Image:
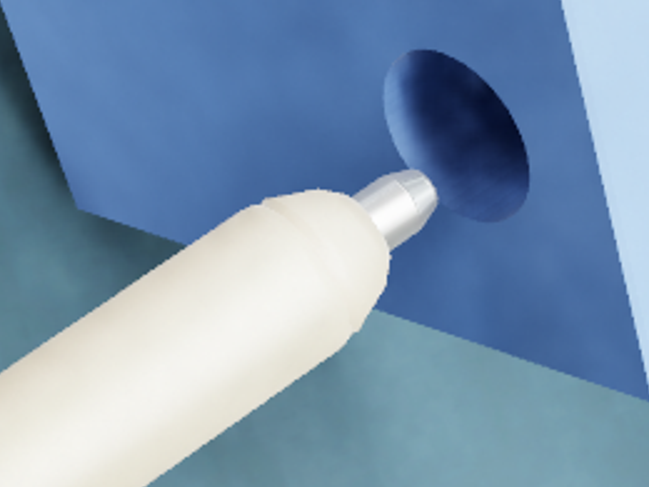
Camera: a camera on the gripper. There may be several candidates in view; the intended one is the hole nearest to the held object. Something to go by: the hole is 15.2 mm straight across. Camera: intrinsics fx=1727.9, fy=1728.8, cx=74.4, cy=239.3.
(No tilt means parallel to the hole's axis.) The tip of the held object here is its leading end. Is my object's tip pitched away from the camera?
No.

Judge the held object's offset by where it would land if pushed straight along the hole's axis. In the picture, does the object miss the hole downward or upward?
It misses downward in the picture.

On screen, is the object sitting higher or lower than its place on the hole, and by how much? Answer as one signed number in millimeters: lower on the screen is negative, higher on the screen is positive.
-2 mm

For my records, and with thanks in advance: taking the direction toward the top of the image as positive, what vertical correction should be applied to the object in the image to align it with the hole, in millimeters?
+2 mm
